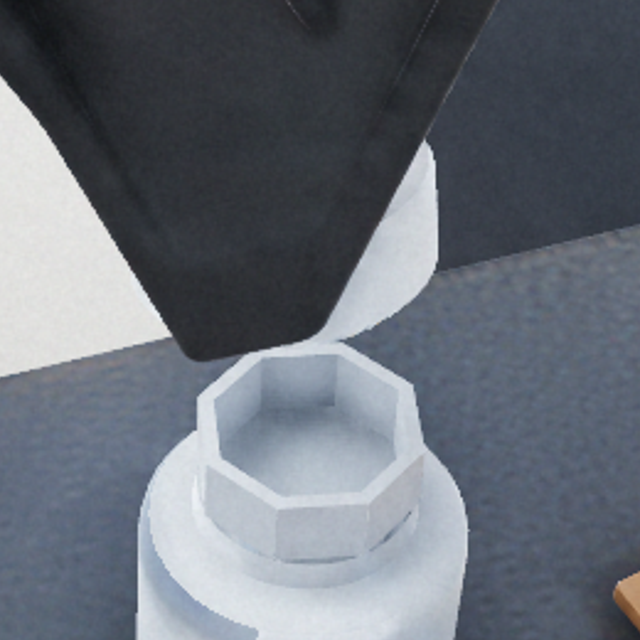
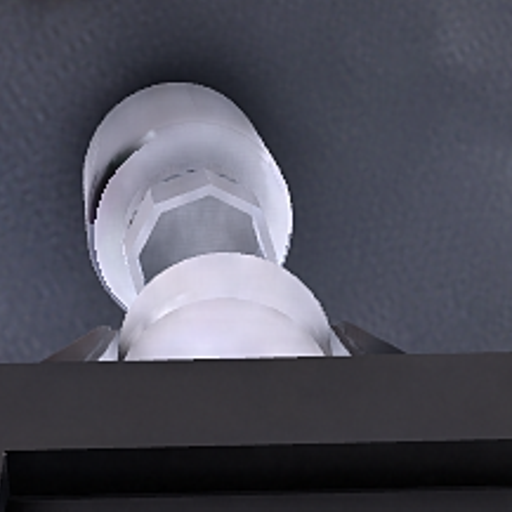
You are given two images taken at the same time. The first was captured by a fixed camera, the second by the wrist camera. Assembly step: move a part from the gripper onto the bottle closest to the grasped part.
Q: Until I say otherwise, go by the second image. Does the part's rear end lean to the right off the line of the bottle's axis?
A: No
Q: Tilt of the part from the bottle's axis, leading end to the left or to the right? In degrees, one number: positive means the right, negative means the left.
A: 10.8
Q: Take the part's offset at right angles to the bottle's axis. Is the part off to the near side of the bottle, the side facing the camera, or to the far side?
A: far
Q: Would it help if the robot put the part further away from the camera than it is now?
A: No
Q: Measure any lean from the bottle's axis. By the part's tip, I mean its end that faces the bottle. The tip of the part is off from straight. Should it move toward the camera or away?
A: away
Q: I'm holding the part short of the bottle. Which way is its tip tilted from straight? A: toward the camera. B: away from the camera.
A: A
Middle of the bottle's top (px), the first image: (310, 423)
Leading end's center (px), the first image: (284, 270)
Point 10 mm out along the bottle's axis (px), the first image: (314, 349)
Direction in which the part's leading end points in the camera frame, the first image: [0.10, 0.78, 0.61]
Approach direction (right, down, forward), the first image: [-0.01, 0.67, 0.75]
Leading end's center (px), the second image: (225, 347)
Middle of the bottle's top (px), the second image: (203, 262)
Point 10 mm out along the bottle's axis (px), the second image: (214, 291)
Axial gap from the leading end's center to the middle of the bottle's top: 19 mm
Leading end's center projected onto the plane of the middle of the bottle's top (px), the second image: (204, 284)
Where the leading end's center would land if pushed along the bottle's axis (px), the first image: (277, 418)
